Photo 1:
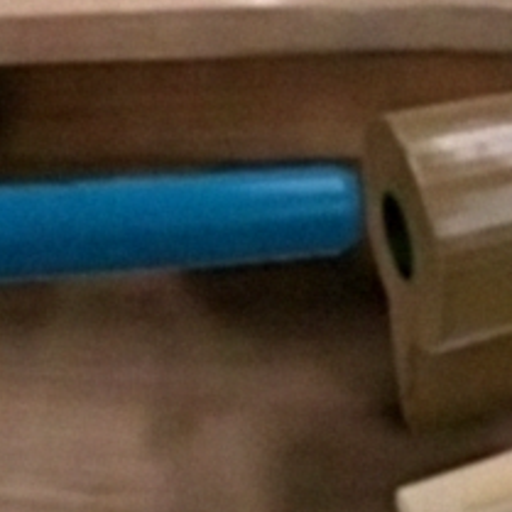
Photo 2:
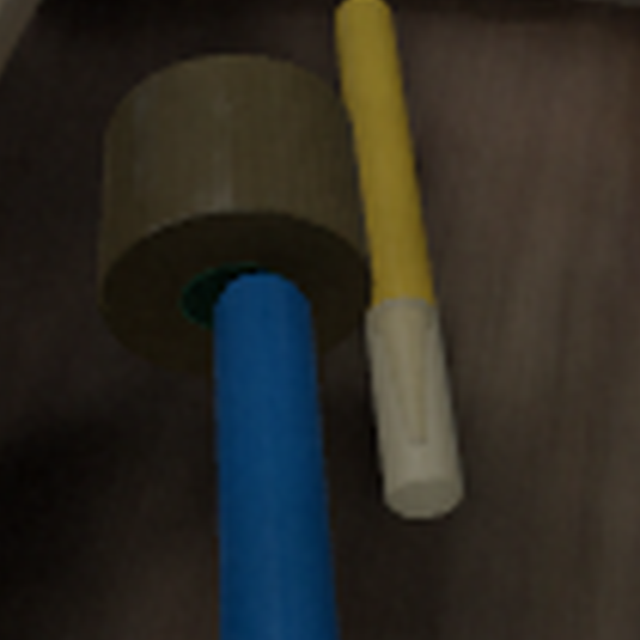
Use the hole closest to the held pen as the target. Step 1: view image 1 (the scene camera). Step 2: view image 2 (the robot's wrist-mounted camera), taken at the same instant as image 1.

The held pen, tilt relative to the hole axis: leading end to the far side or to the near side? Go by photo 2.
far side
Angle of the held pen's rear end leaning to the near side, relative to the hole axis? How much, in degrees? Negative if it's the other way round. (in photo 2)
8
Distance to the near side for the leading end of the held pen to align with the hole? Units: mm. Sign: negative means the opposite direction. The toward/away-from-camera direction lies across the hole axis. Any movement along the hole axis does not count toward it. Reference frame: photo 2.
-12.2
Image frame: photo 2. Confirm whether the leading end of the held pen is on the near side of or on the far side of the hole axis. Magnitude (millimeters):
near side, 12.2 mm
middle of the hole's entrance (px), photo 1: [396, 235]
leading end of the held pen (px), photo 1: [354, 207]
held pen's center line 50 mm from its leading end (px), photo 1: [66, 228]
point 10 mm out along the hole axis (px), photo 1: [347, 247]
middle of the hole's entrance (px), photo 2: [237, 299]
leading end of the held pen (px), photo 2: [261, 298]
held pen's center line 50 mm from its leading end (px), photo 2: [273, 585]
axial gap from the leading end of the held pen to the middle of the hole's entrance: 9.2 mm
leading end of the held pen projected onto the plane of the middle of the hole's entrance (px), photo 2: [258, 252]
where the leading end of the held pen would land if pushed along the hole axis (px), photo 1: [403, 196]
